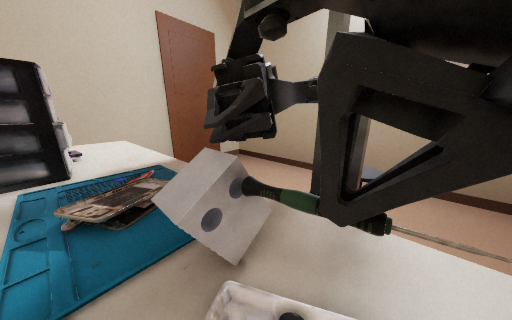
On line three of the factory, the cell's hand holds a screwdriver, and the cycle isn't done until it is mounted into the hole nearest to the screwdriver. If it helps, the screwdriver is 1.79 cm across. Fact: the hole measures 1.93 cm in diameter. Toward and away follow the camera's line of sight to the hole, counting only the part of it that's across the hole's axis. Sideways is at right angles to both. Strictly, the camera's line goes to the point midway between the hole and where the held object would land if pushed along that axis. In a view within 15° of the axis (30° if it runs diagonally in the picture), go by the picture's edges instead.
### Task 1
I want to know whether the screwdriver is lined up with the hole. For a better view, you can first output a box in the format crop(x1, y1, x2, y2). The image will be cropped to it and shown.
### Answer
crop(220, 140, 350, 270)
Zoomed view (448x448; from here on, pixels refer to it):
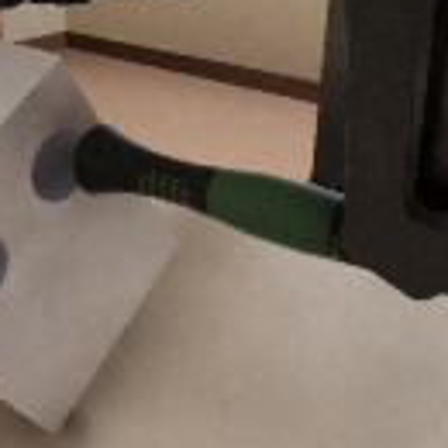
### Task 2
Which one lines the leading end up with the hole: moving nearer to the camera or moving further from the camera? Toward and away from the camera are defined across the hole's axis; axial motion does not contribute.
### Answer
Nearer
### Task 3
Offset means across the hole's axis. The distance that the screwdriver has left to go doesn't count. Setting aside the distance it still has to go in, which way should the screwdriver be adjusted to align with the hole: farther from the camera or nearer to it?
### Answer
Nearer
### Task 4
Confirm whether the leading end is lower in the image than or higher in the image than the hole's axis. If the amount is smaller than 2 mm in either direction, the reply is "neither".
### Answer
Higher
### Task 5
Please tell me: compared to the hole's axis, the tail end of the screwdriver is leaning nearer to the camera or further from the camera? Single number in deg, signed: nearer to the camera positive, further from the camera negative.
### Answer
-2
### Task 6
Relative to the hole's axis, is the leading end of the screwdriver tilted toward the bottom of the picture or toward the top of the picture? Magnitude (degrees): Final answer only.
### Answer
Down, 5°
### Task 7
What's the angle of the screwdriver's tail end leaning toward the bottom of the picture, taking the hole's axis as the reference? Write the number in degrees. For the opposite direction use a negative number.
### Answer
-5
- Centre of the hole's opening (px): (62, 164)
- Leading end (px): (92, 157)
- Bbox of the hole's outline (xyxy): [31, 127, 90, 202]
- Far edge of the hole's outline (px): (85, 174)
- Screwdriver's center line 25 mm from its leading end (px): (173, 180)
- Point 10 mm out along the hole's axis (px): (89, 177)
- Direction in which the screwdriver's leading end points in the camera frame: [-0.77, -0.12, 0.62]
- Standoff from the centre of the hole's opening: 3.5 mm
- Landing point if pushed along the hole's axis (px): (83, 153)
